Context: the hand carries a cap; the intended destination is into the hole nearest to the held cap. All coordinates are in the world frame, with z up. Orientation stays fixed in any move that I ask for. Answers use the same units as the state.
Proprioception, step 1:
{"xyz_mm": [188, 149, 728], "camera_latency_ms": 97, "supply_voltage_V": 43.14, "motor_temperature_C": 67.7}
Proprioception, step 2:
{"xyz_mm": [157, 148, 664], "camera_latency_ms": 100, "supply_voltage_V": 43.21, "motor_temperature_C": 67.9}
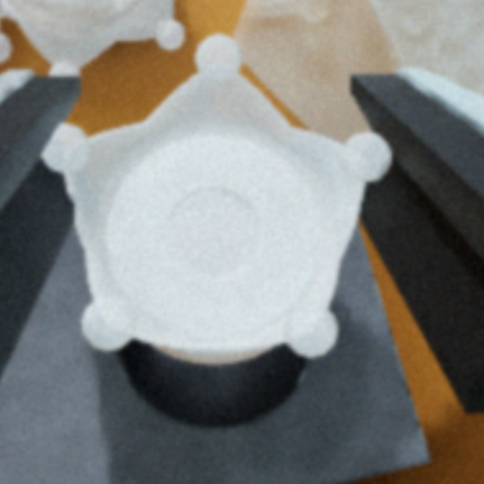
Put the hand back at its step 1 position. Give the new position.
[188, 149, 728]

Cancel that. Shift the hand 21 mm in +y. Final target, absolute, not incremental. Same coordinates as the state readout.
[157, 169, 664]
